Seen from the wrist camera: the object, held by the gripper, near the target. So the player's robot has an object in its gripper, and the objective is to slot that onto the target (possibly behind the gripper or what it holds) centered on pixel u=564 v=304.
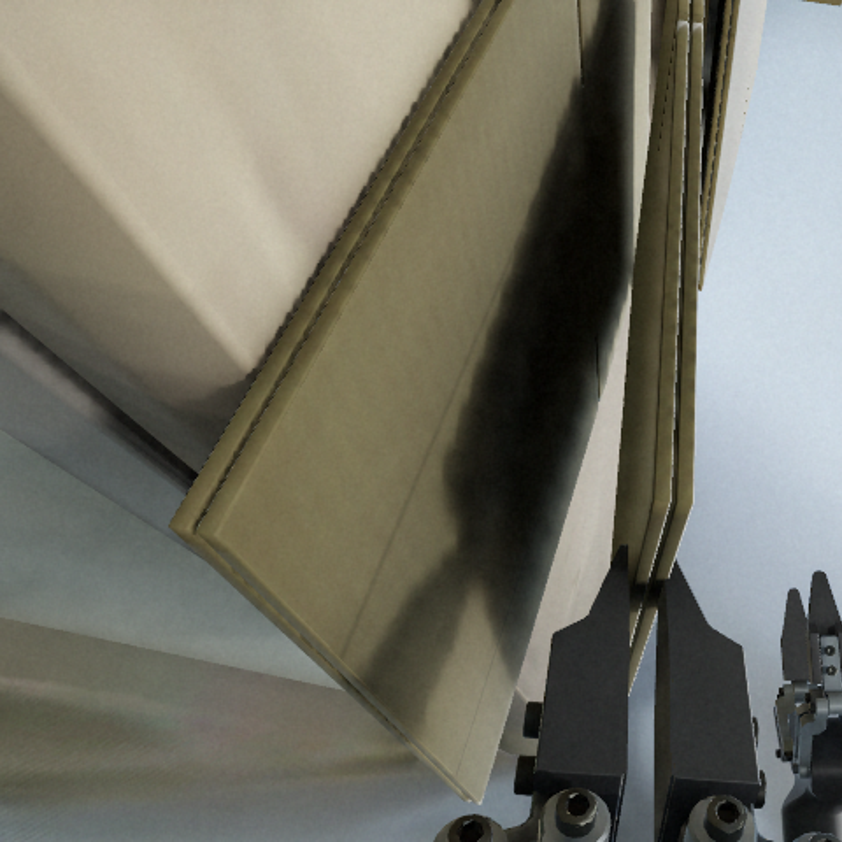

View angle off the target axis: 77 degrees
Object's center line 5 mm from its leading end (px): [652, 328]
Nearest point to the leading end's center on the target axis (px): [639, 318]
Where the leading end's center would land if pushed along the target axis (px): [560, 313]
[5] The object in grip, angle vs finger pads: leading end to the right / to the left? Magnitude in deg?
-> 90 degrees left
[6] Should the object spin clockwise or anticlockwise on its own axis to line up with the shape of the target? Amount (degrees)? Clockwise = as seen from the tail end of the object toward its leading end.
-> 0 degrees
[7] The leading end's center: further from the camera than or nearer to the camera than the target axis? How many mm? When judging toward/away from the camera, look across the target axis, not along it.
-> Hard to tell from this view: somewhere between 10.0 mm nearer and 1.0 mm further. I'd look again from closer, or from another side.
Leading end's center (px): [636, 327]
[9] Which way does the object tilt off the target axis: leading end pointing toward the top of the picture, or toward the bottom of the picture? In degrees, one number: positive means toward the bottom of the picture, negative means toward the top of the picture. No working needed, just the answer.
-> 4
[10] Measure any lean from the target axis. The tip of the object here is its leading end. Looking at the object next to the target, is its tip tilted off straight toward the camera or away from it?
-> Its tip is tilted off toward the camera.
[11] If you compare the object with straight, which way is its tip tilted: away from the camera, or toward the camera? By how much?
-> Toward the camera, 9 degrees
